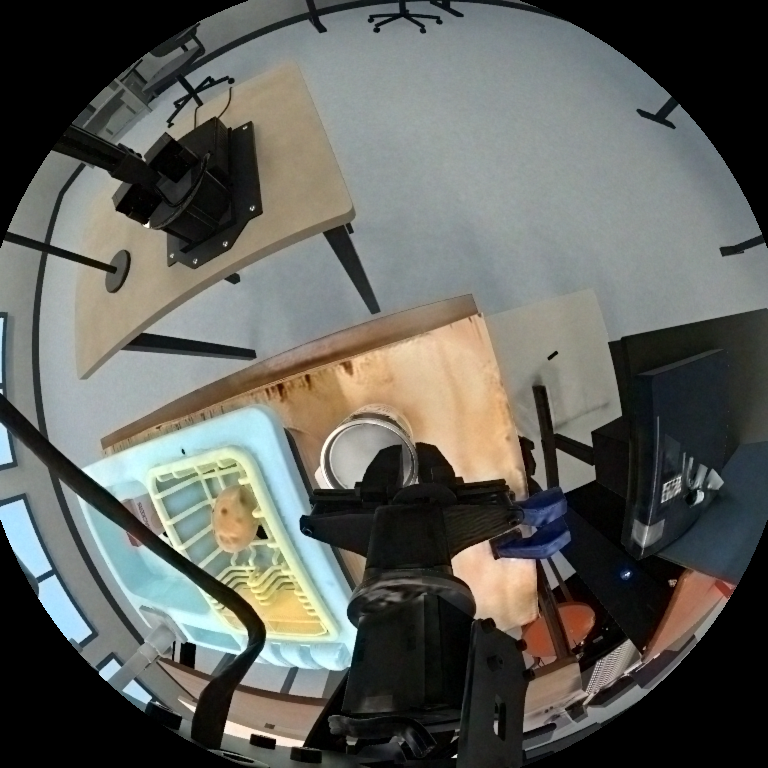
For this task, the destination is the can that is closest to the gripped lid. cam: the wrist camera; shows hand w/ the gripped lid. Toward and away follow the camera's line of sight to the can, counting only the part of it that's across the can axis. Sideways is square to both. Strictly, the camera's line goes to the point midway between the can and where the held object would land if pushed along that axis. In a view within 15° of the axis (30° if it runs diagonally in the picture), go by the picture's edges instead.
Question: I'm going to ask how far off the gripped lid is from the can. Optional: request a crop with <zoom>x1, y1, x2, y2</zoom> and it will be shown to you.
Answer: <zoom>300, 370, 460, 530</zoom>
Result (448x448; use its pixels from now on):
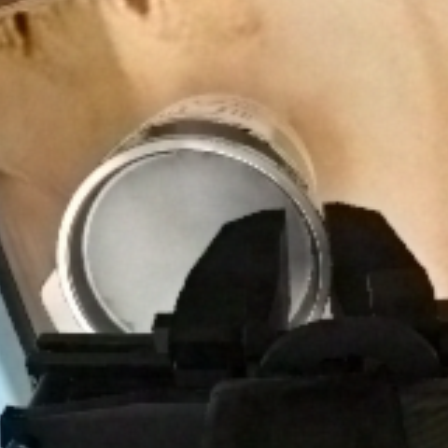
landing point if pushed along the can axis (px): (202, 241)
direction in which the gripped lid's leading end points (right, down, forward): [0.08, -0.12, 0.99]
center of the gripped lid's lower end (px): (196, 256)
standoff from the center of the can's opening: 12.0 mm
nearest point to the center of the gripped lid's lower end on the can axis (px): (190, 249)
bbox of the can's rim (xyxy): [84, 119, 314, 342]
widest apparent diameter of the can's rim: 232 px
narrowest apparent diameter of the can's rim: 219 px
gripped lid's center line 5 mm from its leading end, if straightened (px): (193, 262)

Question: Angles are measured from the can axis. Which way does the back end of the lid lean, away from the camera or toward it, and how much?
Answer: Away from the camera, 5 degrees.

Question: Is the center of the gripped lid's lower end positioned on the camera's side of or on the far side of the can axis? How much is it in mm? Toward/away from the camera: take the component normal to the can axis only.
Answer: 0.9 mm to the far side
